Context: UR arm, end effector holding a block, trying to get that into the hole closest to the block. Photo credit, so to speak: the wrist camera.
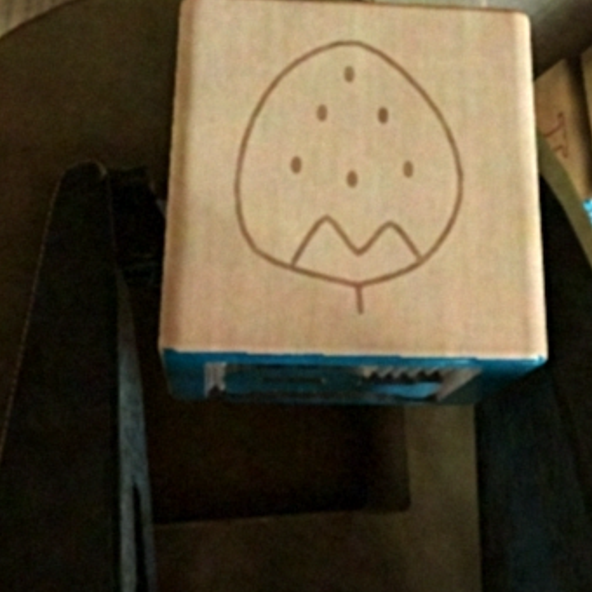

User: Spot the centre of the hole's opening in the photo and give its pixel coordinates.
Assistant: (248, 354)
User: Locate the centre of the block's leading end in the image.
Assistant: (326, 252)
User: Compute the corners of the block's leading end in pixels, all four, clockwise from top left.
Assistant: (187, 108), (466, 119), (475, 407), (169, 401)
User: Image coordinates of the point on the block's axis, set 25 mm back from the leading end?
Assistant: (352, 184)
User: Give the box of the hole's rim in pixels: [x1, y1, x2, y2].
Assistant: [86, 198, 411, 535]
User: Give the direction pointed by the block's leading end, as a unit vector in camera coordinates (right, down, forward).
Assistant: [-0.11, 0.39, 0.92]
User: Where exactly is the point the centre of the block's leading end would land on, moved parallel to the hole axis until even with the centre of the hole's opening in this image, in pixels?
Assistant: (301, 271)
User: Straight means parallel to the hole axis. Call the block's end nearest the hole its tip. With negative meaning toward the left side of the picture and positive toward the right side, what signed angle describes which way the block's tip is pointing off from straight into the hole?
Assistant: +8°
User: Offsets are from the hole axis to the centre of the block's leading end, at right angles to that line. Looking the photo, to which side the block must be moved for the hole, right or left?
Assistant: Left
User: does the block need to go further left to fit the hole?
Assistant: yes
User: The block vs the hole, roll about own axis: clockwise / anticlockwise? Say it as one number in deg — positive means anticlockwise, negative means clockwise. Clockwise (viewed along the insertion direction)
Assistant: -4
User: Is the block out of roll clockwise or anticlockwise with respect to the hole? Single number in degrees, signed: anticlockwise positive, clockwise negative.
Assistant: -4
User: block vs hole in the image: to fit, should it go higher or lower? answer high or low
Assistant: low
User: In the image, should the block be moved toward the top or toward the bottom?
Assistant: Bottom
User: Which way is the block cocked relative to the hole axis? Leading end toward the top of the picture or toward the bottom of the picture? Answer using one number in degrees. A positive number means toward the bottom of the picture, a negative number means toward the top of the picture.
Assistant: 3
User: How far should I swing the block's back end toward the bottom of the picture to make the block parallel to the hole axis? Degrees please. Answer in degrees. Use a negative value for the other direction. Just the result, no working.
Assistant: 3
